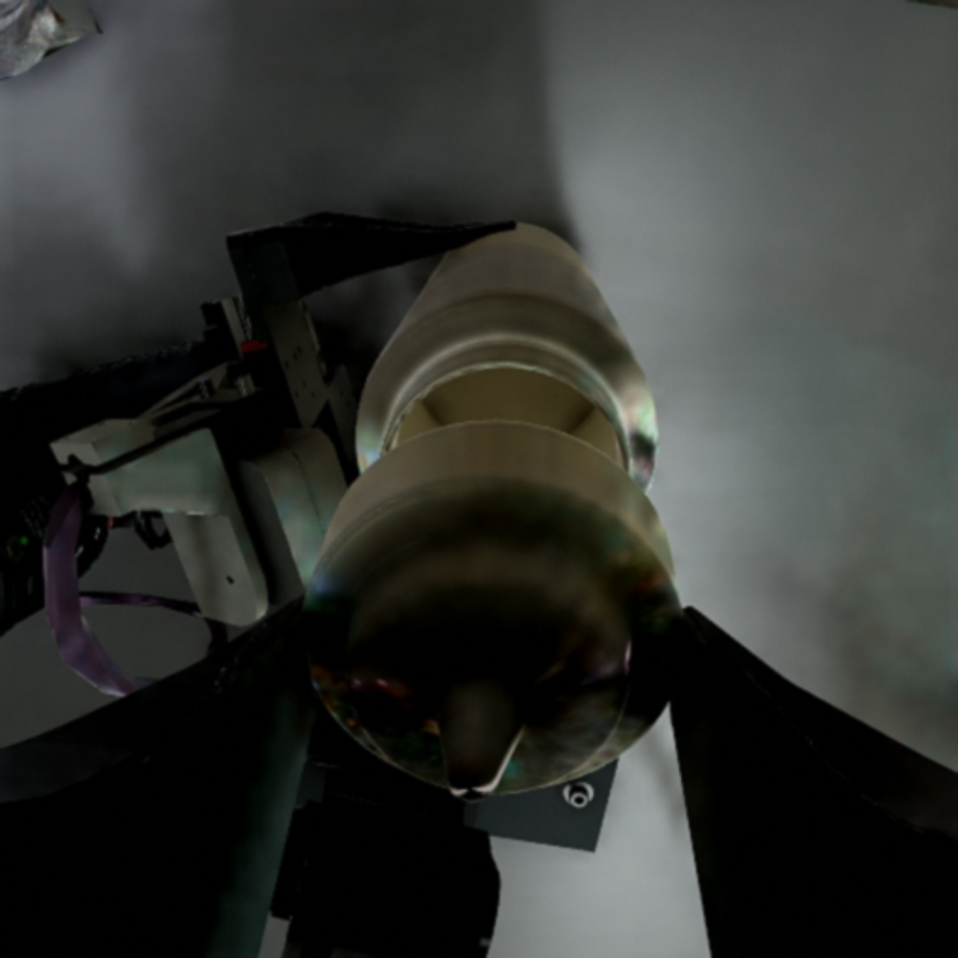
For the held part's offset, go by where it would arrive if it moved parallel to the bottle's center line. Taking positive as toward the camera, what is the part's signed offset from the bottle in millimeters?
-3 mm

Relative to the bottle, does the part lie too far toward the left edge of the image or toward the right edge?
It lies too far toward the left edge.

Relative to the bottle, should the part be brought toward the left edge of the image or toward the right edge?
It should be brought toward the right edge.

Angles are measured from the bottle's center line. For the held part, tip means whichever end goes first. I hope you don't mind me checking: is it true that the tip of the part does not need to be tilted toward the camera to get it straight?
Yes

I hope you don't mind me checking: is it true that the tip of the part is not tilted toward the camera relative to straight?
No
